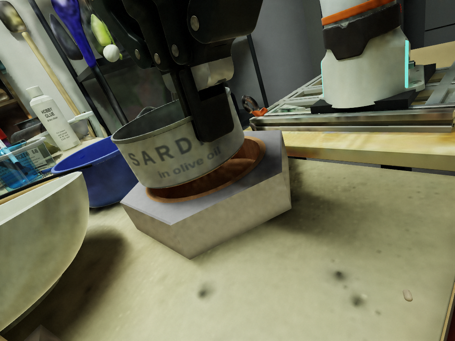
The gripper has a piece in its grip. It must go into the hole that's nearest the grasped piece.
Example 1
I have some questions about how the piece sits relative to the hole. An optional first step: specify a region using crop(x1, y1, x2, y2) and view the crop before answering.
crop(100, 40, 300, 240)
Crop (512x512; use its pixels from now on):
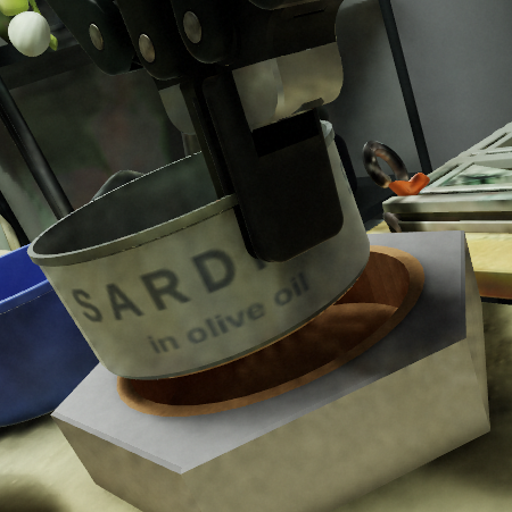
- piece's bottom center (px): (236, 295)
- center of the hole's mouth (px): (268, 315)
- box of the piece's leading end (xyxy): [104, 231, 370, 382]
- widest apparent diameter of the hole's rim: 297 px
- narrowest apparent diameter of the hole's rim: 112 px
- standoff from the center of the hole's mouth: 7.8 mm
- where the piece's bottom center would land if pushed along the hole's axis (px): (246, 318)
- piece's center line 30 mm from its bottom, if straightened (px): (193, 196)
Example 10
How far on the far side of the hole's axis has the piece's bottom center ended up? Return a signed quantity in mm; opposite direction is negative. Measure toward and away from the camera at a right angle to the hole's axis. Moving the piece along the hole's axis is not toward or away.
4.2
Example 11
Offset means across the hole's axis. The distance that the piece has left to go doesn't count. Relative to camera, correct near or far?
Near
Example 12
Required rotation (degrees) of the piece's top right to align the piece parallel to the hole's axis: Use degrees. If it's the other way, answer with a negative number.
1
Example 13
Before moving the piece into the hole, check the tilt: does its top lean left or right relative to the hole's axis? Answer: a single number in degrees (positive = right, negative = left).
-1
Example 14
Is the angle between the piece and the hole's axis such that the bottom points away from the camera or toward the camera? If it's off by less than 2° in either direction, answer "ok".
ok
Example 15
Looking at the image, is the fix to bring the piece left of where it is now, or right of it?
The fix is to bring it right.
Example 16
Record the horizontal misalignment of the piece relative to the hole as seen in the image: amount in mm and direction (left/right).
6.1 mm left
